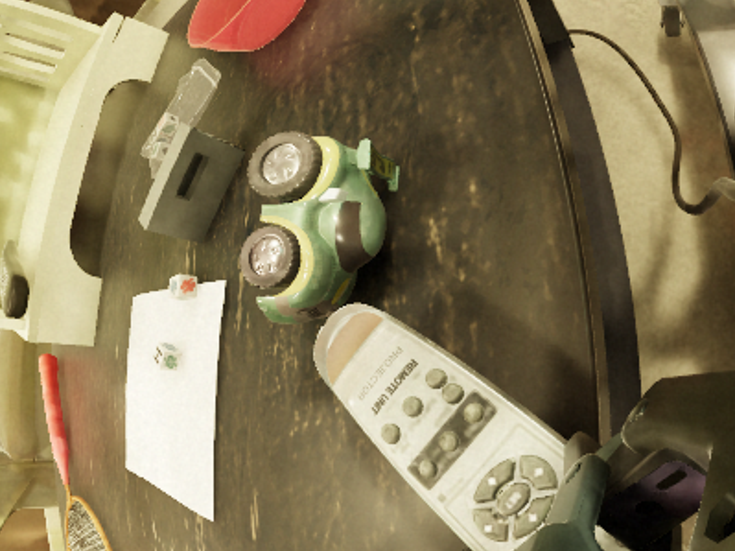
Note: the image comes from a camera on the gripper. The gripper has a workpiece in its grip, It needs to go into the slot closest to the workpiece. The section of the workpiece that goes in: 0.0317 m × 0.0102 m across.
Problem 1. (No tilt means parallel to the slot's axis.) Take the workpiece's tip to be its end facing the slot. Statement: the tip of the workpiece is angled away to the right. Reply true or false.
false
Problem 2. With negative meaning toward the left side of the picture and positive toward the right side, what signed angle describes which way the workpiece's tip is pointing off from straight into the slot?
-4°
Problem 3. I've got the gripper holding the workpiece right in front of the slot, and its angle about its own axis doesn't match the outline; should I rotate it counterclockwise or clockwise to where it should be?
Rotate it 7° counterclockwise.
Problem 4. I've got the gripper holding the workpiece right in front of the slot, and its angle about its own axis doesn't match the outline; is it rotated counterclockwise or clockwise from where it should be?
It's rotated 7° clockwise from where it should be.
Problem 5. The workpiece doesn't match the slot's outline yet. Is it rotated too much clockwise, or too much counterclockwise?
It's rotated too much clockwise.
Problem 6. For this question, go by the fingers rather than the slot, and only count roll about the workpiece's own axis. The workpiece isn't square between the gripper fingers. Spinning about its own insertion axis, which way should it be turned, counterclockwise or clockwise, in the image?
counterclockwise
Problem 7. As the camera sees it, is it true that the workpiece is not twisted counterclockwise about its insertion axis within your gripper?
Yes
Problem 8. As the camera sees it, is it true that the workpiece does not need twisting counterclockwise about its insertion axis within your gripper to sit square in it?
No
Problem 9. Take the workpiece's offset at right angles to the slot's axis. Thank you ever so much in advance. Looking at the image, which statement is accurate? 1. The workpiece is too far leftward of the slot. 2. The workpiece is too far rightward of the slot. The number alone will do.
1
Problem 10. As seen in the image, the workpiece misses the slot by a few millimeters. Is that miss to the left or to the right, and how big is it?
To the left, 12.0 mm
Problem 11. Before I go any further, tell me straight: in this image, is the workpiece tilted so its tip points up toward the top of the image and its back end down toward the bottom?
Yes
